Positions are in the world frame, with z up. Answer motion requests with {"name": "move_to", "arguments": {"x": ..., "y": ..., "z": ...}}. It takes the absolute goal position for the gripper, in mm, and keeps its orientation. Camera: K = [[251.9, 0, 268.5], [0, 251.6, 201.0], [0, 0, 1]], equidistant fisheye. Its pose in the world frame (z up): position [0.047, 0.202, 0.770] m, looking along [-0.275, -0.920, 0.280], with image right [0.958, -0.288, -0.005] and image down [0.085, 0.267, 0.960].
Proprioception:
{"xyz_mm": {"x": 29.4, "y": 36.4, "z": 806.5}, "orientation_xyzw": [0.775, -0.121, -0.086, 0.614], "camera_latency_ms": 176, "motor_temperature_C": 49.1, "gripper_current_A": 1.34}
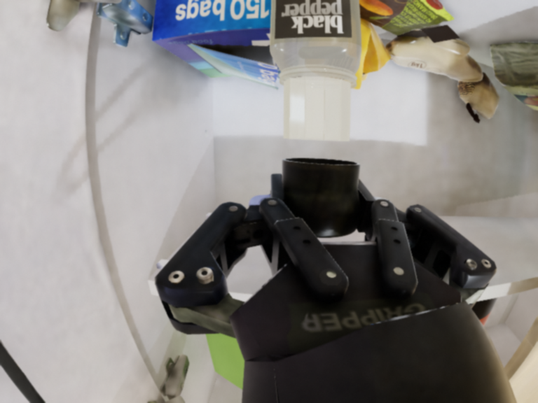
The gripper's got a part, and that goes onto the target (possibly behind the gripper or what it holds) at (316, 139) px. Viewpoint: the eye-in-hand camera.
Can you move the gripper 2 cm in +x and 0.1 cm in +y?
{"name": "move_to", "arguments": {"x": 49.4, "y": 37.4, "z": 806.5}}
